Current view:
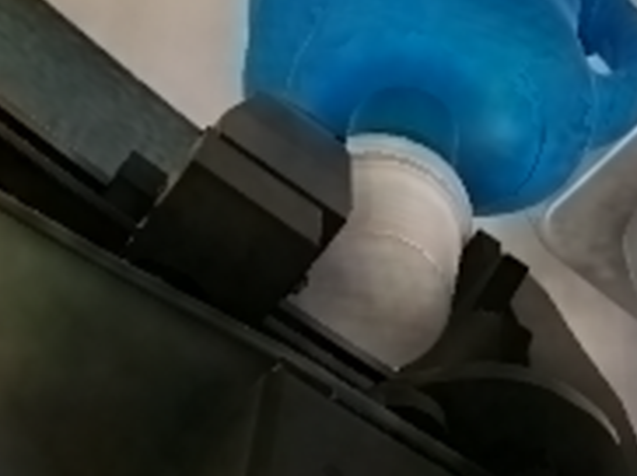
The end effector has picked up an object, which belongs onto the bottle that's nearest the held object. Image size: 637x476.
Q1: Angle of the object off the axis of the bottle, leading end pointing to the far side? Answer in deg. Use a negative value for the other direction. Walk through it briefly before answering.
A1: If it were straight, the object would be seen about 33° from end-on
It's seen about 24° from end-on
Its tail end leans 33 - 24 = 9° to the near side, so its leading end points to the far side
Final answer: 9
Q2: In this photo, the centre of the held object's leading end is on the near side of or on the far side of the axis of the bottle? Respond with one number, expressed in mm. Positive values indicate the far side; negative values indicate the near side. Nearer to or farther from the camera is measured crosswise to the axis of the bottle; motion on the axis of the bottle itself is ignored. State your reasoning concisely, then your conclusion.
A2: Leading end at (375, 220), bottle at (396, 177)
Gap along the axis ≈ 6.9 mm
Pushed straight on, it lands at (380, 193)
Its miss has a component of 19.0 px to the far side
Scale that way ≈ 6.3 px/mm
Offset = 19.0 / 6.3 = 3.0 mm
Final answer: 3.0
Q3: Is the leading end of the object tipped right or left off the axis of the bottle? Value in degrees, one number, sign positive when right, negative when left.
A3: -2
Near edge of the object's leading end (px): (391, 133)
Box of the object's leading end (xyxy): [280, 132, 471, 303]
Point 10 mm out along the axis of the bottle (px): (389, 216)
